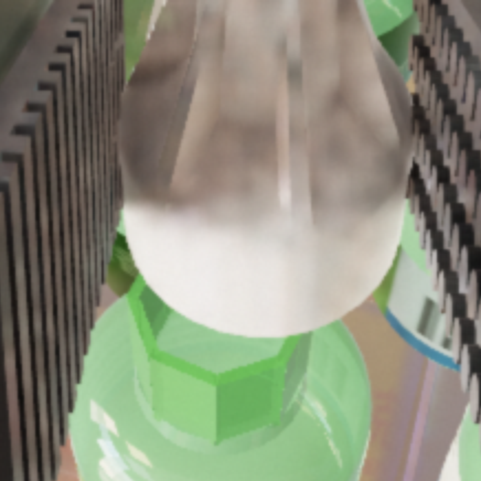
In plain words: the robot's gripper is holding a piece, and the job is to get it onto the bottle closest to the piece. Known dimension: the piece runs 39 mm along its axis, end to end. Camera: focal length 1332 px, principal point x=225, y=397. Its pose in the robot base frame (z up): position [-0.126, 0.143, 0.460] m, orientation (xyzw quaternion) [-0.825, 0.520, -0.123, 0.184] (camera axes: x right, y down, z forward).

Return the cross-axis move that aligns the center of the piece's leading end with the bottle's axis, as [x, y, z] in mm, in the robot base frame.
[1.1, 4.8, 0.0]
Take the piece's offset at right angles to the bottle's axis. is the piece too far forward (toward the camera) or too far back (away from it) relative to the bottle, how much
too far forward, 3 mm
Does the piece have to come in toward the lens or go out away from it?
out
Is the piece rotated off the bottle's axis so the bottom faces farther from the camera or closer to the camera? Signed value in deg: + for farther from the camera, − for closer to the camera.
2
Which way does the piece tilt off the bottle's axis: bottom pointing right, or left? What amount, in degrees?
1° right
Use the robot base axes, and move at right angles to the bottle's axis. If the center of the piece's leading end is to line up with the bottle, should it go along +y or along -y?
+y
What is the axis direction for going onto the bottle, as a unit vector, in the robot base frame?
[0.00, 0.00, -1.00]
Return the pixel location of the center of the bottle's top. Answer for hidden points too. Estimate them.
x=221, y=301
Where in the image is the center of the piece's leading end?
x=262, y=215
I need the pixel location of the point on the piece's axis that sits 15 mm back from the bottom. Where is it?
x=266, y=124
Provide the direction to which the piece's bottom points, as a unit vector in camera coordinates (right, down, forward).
[0.01, 0.41, 0.91]
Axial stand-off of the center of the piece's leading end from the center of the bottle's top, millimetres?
22 mm
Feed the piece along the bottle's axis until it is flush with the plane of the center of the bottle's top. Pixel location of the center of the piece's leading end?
x=255, y=324
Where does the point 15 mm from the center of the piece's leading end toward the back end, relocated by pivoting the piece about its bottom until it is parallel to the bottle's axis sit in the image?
x=269, y=120
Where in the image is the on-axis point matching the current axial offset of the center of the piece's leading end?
x=223, y=189
